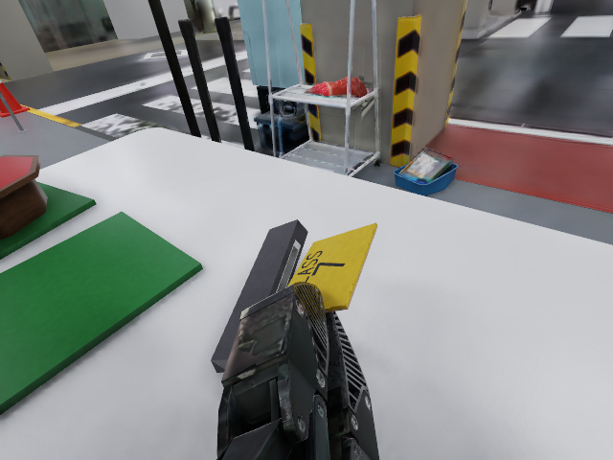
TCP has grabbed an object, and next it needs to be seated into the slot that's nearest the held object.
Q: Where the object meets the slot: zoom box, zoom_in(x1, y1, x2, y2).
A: zoom_in(190, 160, 430, 400)
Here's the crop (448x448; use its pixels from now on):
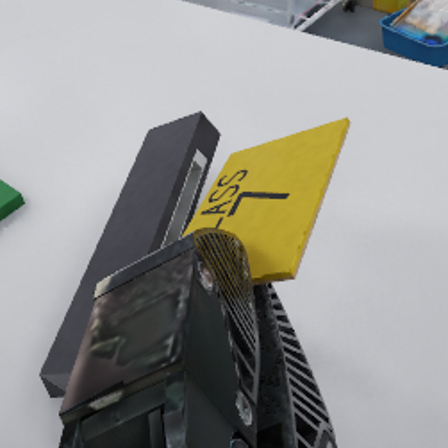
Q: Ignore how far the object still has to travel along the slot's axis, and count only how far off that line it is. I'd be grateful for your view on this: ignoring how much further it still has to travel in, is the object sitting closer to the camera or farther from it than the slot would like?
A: closer
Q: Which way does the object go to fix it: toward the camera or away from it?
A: Away from the camera, 3.8 mm.
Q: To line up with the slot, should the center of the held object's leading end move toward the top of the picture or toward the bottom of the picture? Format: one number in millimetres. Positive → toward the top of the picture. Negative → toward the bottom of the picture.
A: -6.5
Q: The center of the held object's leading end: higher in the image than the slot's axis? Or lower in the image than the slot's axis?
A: higher
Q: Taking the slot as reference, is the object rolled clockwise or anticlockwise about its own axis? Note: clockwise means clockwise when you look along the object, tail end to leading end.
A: clockwise
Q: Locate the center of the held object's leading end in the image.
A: (196, 218)
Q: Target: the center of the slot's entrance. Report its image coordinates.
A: (170, 243)
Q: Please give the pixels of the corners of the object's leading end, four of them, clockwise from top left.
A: (230, 153), (234, 159), (152, 302), (146, 295)
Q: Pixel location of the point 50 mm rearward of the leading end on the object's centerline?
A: (325, 186)
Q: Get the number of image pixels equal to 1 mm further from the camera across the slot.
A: 1.9
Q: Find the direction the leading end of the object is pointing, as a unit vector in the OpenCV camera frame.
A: [-0.78, 0.27, 0.57]
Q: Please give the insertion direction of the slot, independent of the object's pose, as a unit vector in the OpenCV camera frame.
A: [-0.78, 0.25, 0.57]
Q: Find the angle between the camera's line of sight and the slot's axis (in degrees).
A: 48°
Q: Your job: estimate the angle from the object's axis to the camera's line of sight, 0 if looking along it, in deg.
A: 51°
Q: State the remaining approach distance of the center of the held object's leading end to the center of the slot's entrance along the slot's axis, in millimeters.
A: 17.1 mm
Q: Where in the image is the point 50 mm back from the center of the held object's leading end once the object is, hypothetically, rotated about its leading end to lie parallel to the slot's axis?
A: (325, 188)
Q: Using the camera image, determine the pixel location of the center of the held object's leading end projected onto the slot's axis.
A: (207, 235)
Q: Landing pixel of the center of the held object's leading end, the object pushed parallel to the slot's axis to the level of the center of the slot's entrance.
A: (159, 226)
